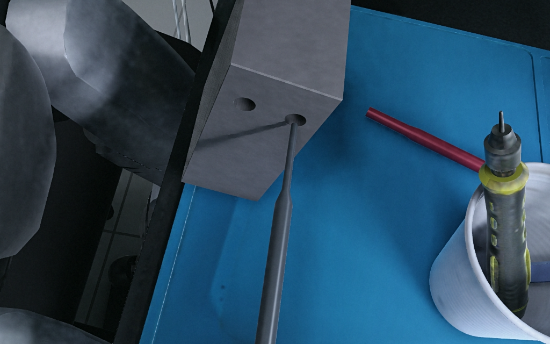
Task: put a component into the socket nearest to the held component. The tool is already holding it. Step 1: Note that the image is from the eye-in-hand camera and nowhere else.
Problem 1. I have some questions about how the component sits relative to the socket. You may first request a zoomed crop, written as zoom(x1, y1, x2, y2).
zoom(230, 90, 340, 200)
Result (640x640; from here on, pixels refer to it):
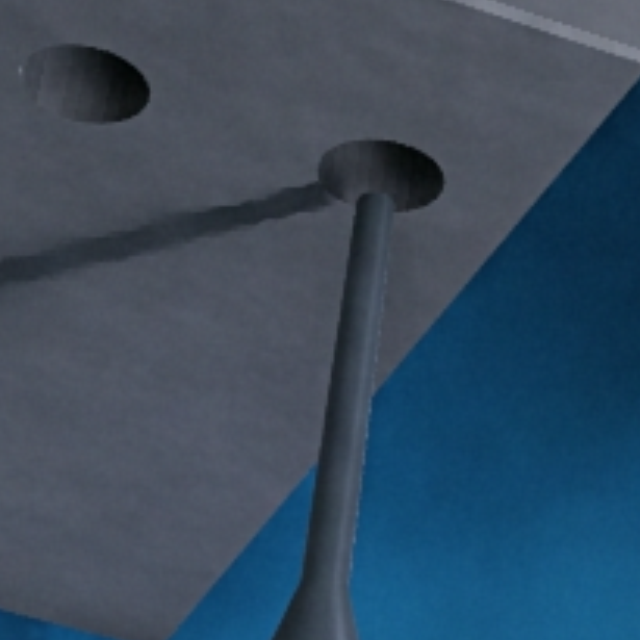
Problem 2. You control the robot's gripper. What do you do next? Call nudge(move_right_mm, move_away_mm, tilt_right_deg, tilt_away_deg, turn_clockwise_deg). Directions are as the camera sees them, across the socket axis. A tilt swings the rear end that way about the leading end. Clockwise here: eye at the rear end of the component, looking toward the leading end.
nudge(0.1, -0.2, 0, 5, 0)
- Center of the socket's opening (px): [380, 176]
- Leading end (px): [375, 204]
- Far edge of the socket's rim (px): [375, 211]
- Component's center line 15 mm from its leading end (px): [348, 402]
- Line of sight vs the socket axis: 56 degrees
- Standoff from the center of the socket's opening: 1.9 mm
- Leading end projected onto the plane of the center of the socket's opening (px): [379, 178]
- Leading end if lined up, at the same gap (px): [377, 202]
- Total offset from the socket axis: 0.2 mm
